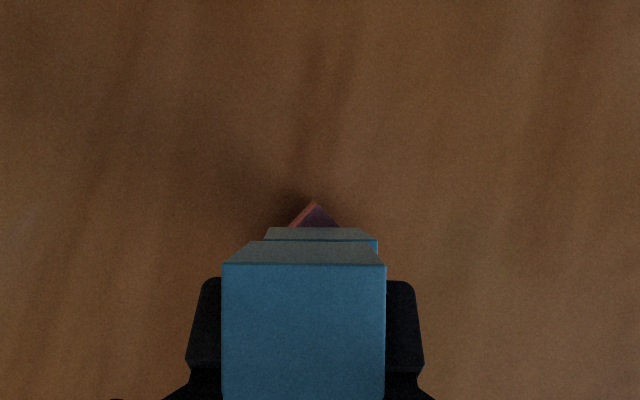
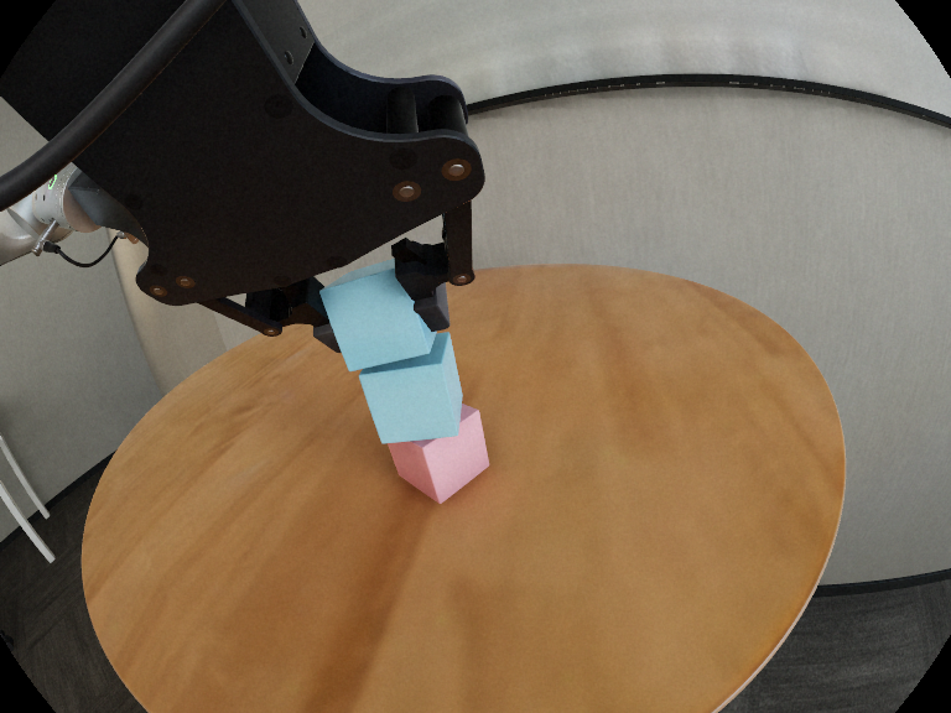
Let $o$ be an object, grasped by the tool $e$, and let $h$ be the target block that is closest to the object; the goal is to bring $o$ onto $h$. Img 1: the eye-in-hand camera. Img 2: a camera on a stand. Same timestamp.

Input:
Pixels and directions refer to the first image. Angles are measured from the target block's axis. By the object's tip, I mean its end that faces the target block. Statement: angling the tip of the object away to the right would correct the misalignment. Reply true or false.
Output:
false
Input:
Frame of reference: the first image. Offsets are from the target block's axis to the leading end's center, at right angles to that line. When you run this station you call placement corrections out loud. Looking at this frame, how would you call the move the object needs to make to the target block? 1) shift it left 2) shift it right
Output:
2
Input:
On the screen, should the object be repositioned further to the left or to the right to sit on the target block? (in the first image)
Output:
It should be repositioned further to the right.
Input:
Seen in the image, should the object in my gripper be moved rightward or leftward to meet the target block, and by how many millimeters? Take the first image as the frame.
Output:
Rightward, 3.0 mm
